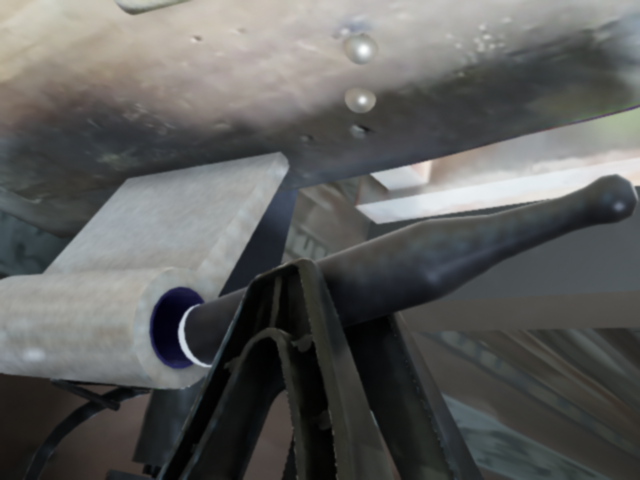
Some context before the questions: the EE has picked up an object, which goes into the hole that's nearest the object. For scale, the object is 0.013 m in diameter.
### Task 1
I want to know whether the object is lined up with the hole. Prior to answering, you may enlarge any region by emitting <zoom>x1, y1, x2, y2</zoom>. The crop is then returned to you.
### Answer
<zoom>40, 130, 380, 470</zoom>
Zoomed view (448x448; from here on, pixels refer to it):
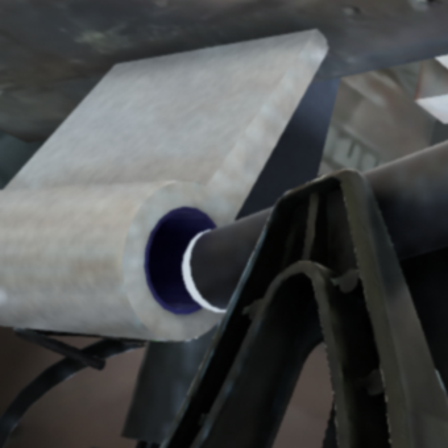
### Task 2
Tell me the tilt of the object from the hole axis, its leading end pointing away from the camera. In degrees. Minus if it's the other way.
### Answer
4
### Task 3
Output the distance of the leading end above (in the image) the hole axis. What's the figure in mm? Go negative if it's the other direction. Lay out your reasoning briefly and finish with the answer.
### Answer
Leading end at (207, 274), hole at (186, 260)
Gap along the axis ≈ 4.4 mm
Pushed straight in, it lands at (188, 273)
Its miss has a component of 13.4 px down in the image
Scale that way ≈ 6.28 px/mm
Offset = 13.4 / 6.28 = 2.1 mm
So: -2.1
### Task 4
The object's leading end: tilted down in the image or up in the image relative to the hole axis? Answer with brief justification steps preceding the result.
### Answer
Leading end at (207, 274)
30 mm back along its center line: (348, 227)
If it were straight, that would be at (360, 278)
The difference has a component of 51.5 px up in the image
At about 7.26 px/mm, that's 51.5 / 7.26 = 7.1 mm
Its back end leans asin(7.1 / 30) = 14° that way, so its leading end points down in the image
So: down
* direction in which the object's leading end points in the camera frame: [-0.75, 0.30, 0.58]
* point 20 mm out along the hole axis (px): (280, 262)
